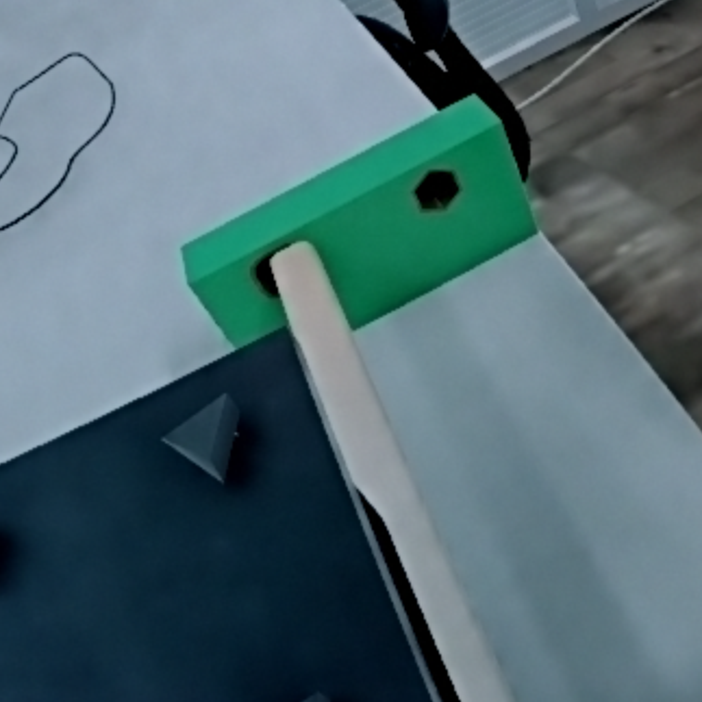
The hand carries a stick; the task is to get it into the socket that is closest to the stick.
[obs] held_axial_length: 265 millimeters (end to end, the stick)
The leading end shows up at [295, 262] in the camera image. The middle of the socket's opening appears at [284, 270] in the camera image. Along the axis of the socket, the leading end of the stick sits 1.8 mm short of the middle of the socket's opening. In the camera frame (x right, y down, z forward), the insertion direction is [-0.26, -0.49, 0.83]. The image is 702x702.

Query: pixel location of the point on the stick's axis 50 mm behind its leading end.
[342, 383]
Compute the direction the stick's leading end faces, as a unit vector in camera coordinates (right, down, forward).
[-0.26, -0.50, 0.83]
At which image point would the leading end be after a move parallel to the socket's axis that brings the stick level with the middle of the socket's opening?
[293, 258]
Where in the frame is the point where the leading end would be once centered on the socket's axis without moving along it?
[285, 274]
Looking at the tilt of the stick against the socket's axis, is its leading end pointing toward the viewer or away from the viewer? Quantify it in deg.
Toward, 1 degree
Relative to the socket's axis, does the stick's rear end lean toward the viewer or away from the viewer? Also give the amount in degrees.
Away, 1 degree
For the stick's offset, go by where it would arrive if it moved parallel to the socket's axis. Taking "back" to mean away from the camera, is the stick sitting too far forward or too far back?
too far forward
